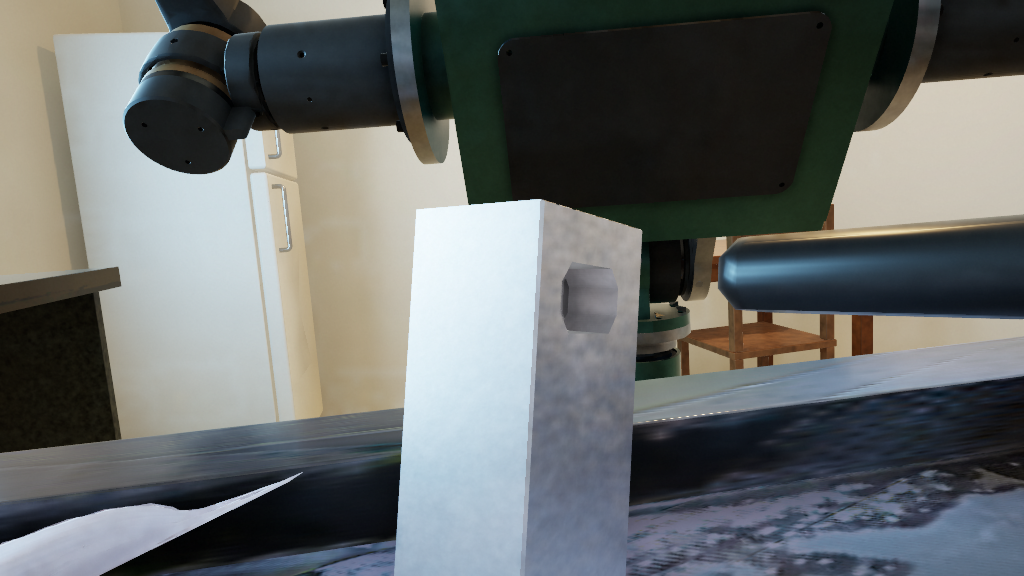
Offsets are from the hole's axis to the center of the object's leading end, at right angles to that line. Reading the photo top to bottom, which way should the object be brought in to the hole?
Toward the bottom
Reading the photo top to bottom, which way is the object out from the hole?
Toward the top
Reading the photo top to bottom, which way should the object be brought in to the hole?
Toward the bottom
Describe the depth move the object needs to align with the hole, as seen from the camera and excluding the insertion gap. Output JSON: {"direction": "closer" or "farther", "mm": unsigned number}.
{"direction": "closer", "mm": 3.5}
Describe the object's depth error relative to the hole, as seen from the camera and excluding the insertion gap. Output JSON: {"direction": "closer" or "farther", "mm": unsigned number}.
{"direction": "farther", "mm": 3.5}
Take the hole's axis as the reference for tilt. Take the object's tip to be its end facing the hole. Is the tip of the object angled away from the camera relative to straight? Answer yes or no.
yes
